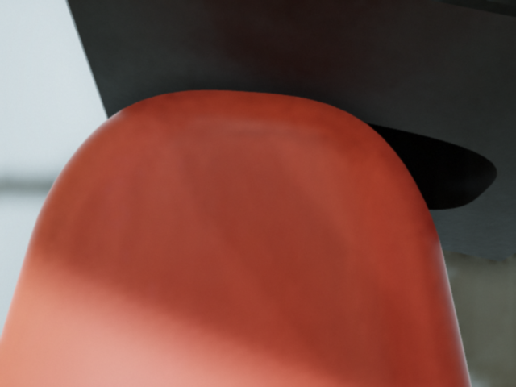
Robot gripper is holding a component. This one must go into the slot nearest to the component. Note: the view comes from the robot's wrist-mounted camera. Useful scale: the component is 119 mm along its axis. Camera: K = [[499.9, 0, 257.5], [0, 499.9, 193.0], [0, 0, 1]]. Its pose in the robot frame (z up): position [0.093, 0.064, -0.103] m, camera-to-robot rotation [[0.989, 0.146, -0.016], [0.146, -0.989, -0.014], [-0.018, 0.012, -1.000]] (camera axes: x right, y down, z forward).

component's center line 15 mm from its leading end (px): [239, 246]
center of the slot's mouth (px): [341, 161]

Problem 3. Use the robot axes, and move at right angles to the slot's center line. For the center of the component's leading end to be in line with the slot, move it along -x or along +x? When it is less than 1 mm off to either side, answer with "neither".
+x
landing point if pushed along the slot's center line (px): [252, 83]

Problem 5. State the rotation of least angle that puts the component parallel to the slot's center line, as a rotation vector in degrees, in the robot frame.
[-1, -4, -9]
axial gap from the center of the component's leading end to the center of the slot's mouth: 3.8 mm

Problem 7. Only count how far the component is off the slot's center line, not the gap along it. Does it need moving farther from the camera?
Yes.
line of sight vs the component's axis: 56°
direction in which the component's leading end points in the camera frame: [0.02, -0.91, 0.42]
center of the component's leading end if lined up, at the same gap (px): [337, 187]

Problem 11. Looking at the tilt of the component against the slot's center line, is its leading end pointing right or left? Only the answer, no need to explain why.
left

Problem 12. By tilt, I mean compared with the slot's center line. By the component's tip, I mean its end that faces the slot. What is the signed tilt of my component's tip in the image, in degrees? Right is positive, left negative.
-10°
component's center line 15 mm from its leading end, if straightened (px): [211, 241]
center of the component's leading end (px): [244, 112]

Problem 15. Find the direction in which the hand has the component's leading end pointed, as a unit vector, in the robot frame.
[-0.12, 0.89, -0.43]

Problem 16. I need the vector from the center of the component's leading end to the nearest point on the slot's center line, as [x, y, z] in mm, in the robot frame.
[12.4, -6.3, -10.7]

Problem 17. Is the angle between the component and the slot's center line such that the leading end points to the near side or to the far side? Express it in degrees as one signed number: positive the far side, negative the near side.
-1

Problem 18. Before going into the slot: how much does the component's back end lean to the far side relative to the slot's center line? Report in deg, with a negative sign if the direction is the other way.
1
